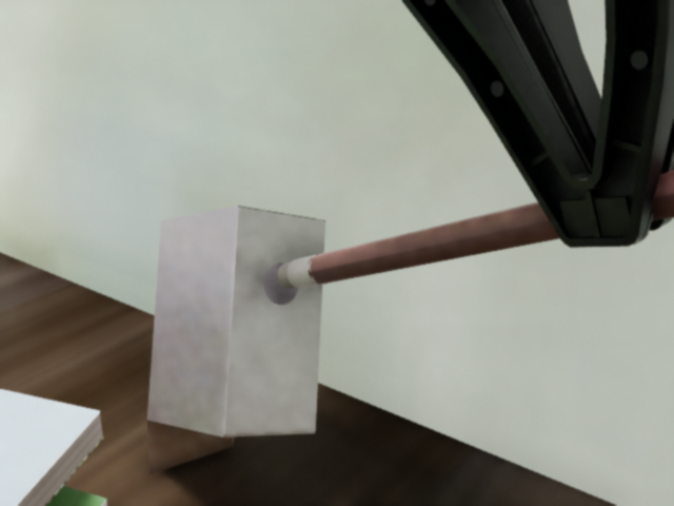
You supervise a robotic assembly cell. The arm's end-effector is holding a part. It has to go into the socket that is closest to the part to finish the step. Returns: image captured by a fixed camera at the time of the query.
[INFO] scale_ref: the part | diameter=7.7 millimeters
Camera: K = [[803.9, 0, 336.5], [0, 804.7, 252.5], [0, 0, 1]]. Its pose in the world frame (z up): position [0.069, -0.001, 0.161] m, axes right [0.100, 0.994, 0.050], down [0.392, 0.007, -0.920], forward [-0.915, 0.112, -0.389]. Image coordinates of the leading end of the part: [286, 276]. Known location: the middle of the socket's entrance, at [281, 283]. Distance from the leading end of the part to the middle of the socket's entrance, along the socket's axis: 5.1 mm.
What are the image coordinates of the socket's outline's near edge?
[263, 285]
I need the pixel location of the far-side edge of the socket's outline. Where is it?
[298, 282]
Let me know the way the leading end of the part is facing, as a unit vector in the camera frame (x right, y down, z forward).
[-0.61, 0.14, 0.78]
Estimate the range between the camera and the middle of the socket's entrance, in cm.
21.9 cm
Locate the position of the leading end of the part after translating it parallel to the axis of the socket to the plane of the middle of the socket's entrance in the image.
[275, 277]
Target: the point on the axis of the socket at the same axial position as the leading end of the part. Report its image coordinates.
[292, 283]
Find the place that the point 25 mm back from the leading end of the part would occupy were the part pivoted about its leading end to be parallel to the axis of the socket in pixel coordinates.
[346, 272]
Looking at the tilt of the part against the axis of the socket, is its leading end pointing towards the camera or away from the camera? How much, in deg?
0 degrees
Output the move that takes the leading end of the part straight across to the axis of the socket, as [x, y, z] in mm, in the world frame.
[-0.2, 1.7, -2.0]
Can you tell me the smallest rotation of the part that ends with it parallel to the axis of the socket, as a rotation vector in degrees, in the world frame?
[-3, 4, -1]
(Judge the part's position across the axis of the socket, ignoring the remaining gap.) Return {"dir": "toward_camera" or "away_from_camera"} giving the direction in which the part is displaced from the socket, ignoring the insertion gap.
{"dir": "toward_camera"}
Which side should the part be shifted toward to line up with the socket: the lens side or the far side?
the far side
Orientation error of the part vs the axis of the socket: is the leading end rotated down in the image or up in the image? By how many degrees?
5 degrees down
